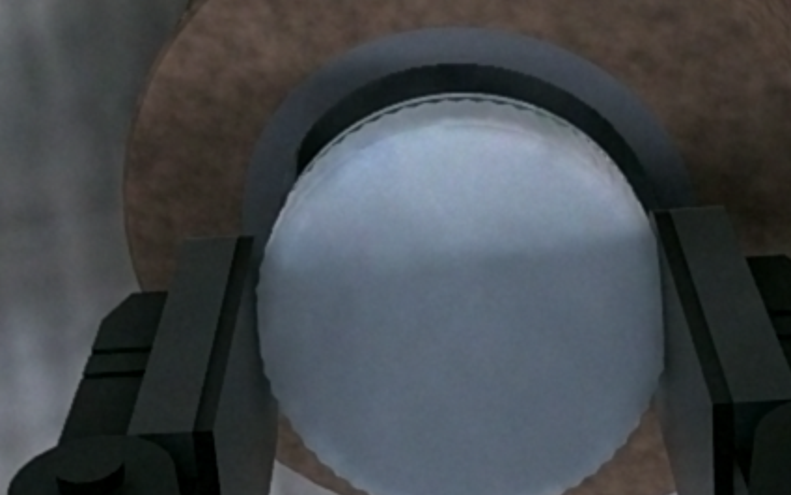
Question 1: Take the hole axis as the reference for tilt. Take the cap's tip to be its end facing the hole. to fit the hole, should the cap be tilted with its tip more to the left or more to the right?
right

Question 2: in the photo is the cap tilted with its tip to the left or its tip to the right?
left

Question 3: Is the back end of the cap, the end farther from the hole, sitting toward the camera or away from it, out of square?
Toward the camera

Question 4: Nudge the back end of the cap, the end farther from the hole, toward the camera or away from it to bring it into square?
Away from it
